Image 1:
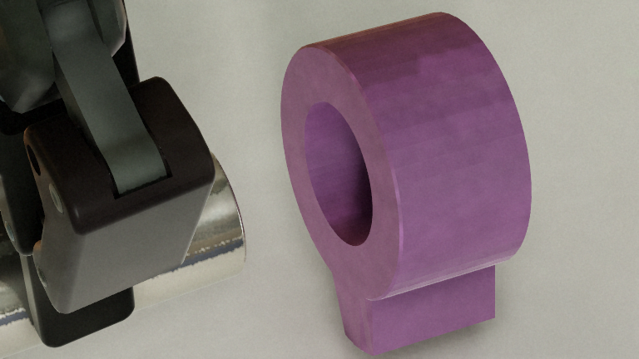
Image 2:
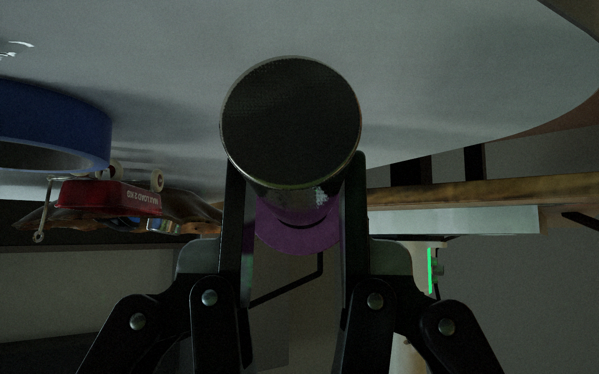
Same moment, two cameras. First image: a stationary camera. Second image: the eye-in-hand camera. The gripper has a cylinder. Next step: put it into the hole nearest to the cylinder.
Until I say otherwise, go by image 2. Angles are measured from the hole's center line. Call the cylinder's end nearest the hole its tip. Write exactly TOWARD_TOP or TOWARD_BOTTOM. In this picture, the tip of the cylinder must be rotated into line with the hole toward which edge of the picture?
TOWARD_TOP

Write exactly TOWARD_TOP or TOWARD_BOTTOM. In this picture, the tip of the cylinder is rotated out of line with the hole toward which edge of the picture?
TOWARD_BOTTOM
